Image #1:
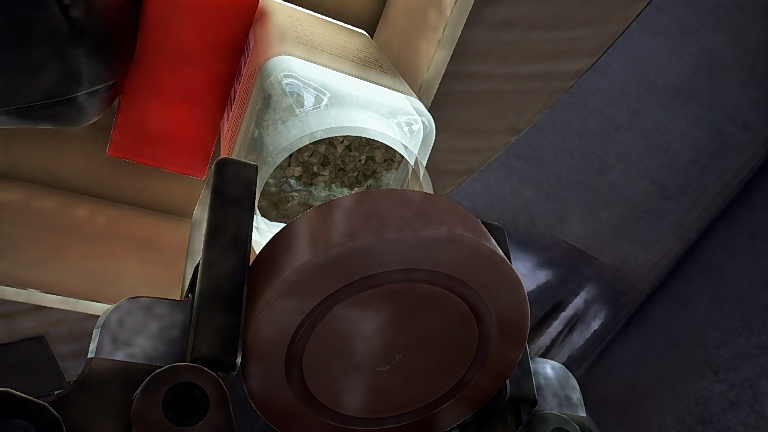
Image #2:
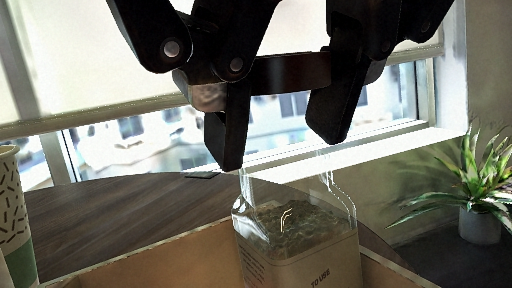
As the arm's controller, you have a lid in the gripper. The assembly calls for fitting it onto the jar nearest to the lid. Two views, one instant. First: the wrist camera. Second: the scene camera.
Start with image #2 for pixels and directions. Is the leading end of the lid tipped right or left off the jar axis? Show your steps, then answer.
Leading end at [274, 88]
10 mm back along its center line: [272, 62]
If it were straight, that would be at [270, 62]
The difference has a component of 1.7 px right
At about 2.58 px/mm, that's 1.7 / 2.58 = 0.7 mm
Its back end leans asin(0.7 / 10) = 4° that way, so its leading end points left
Answer: Left
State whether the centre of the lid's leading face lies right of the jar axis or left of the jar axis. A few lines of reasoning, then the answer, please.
Leading end at [274, 88], jar at [283, 161]
Gap along the axis ≈ 30.3 mm
Pushed straight on, it lands at [284, 160]
Its miss has a component of 1.8 px right
Scale that way ≈ 2.42 px/mm
Offset = 1.8 / 2.42 = 0.7 mm
Answer: Right
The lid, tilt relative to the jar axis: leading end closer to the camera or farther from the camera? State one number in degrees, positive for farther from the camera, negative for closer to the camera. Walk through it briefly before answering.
If it were straight, the lid would be seen about 85° from end-on
It's seen about 84° from end-on
Its back end leans 85 - 84 = 1° closer to the camera, so its leading end points farther from the camera
Answer: 1
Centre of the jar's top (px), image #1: [342, 215]
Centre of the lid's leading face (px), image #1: [374, 303]
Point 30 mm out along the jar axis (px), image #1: [370, 300]
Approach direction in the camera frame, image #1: [-0.21, -0.47, 0.86]
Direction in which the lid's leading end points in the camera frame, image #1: [-0.23, -0.52, 0.82]
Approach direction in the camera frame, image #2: [0.15, 0.96, 0.23]
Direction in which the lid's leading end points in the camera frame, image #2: [0.09, 0.96, 0.25]
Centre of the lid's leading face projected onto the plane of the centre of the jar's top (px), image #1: [345, 217]
